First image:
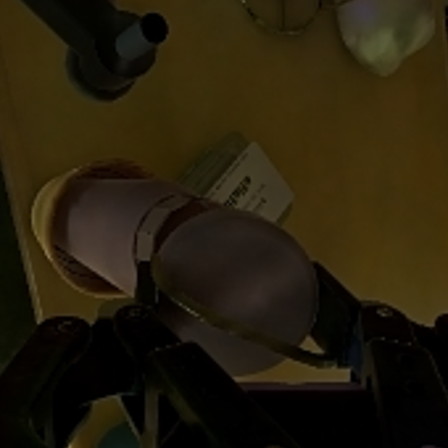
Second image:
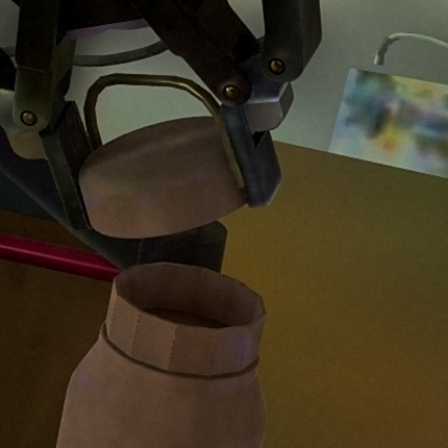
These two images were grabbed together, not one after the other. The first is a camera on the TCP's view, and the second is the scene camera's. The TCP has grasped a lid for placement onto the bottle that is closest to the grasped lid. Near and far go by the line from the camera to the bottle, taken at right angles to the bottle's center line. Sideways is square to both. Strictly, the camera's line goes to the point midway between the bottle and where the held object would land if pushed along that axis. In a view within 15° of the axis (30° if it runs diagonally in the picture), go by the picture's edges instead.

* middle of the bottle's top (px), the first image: (199, 251)
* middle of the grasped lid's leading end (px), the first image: (226, 282)
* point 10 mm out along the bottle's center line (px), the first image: (211, 255)
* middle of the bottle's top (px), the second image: (190, 295)
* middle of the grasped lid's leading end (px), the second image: (177, 201)
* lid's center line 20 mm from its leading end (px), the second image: (162, 146)
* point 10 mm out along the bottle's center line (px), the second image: (195, 269)
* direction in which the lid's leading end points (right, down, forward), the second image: [0.21, 0.90, 0.38]
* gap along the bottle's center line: 34.2 mm
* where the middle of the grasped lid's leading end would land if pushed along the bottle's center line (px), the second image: (158, 293)
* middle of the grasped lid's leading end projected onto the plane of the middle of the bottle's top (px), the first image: (182, 265)
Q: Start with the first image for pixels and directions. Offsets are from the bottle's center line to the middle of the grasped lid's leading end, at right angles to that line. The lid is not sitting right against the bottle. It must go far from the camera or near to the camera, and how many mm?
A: Far from the camera, by 7.0 mm.
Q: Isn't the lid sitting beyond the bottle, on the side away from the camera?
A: No
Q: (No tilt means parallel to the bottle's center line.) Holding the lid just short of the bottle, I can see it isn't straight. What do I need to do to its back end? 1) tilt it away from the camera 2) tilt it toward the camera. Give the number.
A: 1
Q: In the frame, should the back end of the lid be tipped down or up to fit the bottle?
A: up
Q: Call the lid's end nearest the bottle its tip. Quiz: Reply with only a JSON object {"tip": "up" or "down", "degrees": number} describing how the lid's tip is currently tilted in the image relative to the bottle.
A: {"tip": "up", "degrees": 14.2}
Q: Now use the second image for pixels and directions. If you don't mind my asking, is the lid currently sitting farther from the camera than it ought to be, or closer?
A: closer
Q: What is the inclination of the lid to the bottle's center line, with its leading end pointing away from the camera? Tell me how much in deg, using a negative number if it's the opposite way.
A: 0.9
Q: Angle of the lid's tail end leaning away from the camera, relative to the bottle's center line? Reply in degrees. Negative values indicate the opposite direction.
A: -0.9
